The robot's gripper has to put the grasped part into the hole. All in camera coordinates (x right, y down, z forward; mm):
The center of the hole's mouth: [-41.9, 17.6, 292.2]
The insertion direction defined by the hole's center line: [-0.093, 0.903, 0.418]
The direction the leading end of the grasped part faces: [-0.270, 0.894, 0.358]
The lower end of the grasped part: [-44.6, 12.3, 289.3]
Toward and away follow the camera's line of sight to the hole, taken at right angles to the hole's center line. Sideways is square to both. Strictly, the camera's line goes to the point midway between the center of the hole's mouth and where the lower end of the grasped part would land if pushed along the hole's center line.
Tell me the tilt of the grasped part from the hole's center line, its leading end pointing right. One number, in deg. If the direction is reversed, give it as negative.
-11
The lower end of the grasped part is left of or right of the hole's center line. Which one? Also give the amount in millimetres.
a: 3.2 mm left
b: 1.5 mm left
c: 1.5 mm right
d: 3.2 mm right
a
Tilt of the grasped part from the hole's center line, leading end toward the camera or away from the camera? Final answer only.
Toward
